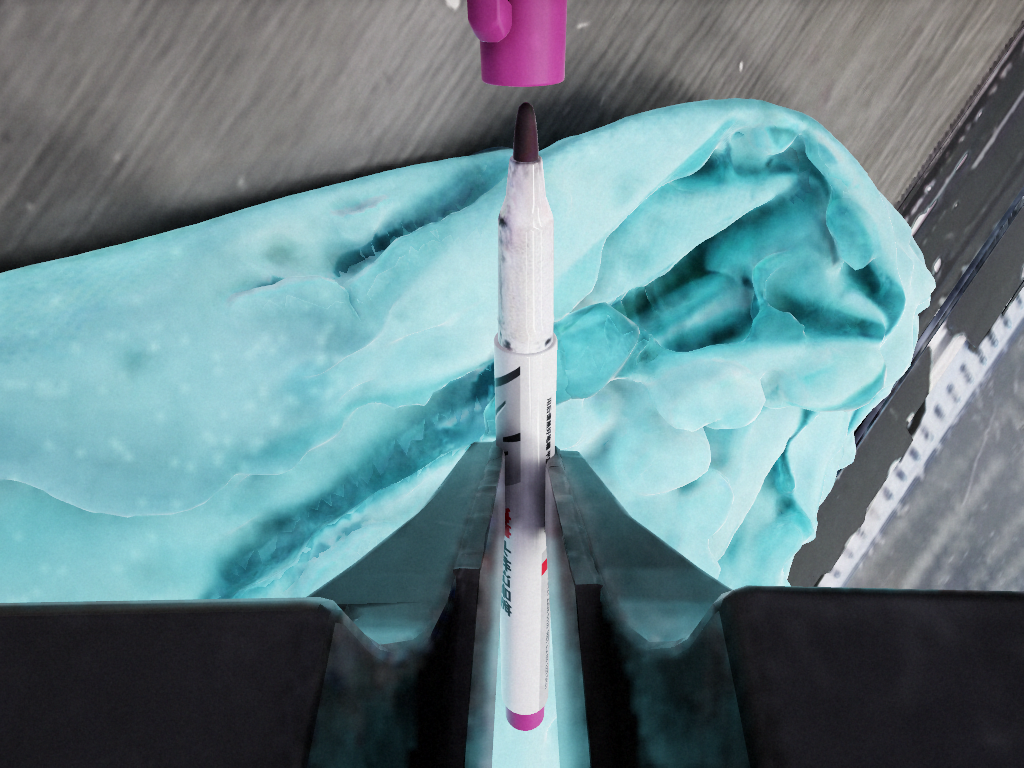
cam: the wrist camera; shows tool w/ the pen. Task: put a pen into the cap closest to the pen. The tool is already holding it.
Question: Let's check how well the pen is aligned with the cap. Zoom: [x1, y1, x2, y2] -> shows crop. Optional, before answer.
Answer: [390, 0, 690, 300]
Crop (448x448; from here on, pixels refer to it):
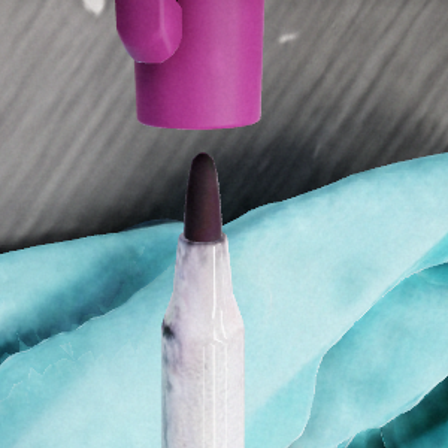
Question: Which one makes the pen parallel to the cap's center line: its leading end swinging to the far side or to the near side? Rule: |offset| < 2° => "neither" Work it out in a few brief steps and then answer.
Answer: Leading end at (202, 153)
20 mm back along its center line: (202, 361)
If it were straight, that would be at (203, 372)
The difference has a component of 8.5 px to the far side
At about 3.25 px/mm, that's 8.5 / 3.25 = 2.6 mm
Its tail end leans asin(2.6 / 20) = 7° that way, so its leading end points to the near side
So: far side
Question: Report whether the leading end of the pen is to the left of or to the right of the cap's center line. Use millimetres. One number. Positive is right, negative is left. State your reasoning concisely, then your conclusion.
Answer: Leading end at (202, 153), cap at (198, 121)
Gap along the axis ≈ 2.7 mm
Pushed straight in, it lands at (202, 121)
Its miss has a component of 4.4 px right
Scale that way ≈ 11.49 px/mm
Offset = 4.4 / 11.49 = 0.4 mm
So: +0.4
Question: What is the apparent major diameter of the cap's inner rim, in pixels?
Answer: 104 px
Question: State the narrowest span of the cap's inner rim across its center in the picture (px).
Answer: 14 px
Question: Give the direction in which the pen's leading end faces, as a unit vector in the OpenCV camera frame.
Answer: [-0.01, -0.82, -0.57]
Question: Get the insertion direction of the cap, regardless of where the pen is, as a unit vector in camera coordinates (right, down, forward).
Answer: [-0.01, -0.89, -0.46]
